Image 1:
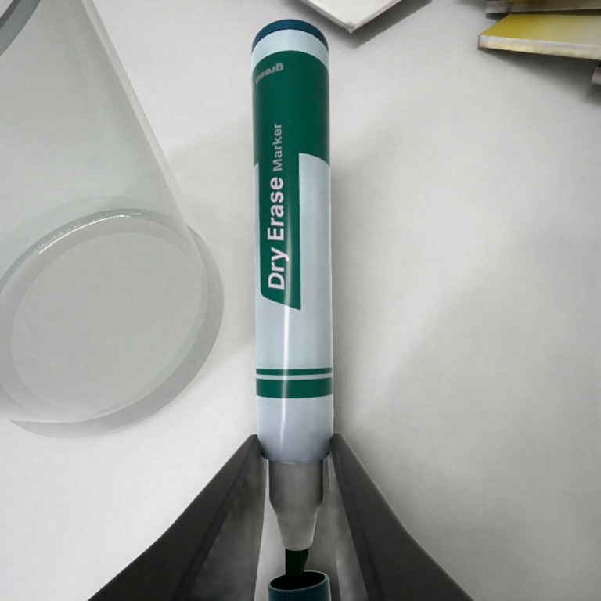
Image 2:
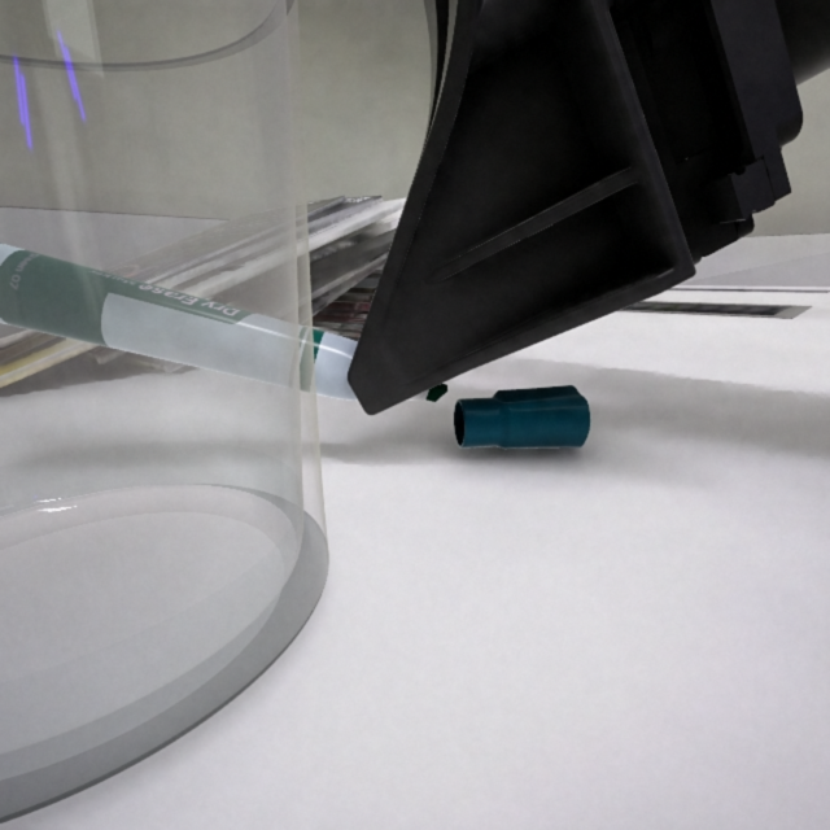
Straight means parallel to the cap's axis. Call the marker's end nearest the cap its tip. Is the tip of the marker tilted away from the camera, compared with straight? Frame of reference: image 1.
Yes

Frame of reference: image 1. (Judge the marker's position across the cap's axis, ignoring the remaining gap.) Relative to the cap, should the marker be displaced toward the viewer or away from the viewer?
Away from the viewer

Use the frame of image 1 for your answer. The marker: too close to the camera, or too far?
Too close

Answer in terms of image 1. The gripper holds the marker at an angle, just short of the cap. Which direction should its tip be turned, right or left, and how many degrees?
Right, 4.2 degrees
